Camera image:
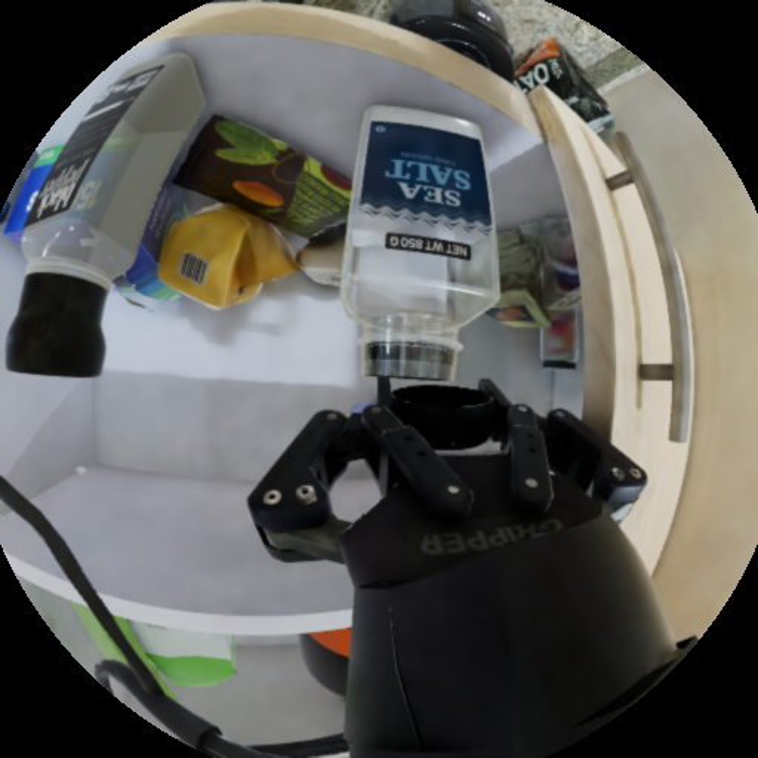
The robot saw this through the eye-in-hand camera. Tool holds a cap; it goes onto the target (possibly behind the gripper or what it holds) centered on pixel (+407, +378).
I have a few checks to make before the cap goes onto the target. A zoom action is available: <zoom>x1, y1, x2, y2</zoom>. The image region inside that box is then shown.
<zoom>250, 280, 530, 560</zoom>
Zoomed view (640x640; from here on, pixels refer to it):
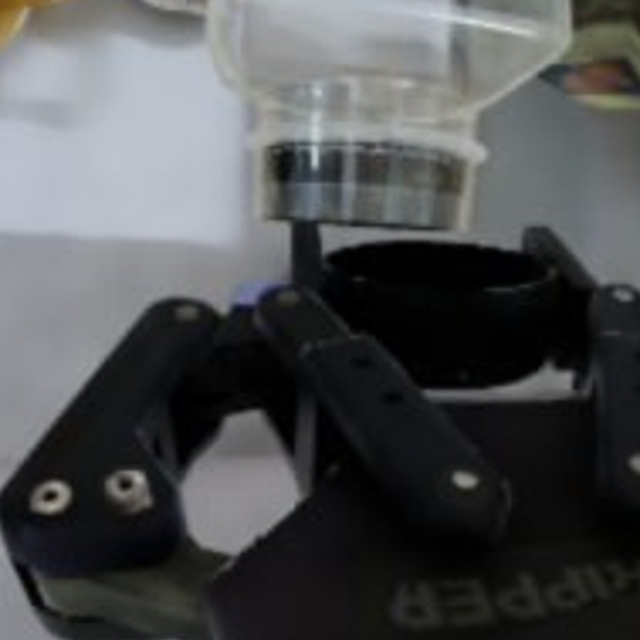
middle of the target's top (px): [360, 224]
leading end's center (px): [438, 261]
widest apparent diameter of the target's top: 213 px
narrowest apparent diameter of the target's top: 6 px
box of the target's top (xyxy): [254, 217, 466, 231]
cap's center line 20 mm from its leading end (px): [433, 345]
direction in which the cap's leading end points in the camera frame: [0.01, -0.99, -0.16]
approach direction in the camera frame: [0.06, -1.00, 0.02]
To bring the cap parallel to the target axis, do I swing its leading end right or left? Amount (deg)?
right, 1°
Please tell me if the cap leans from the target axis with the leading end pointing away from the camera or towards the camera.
towards
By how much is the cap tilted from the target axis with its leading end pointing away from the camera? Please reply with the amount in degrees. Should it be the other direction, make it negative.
-10
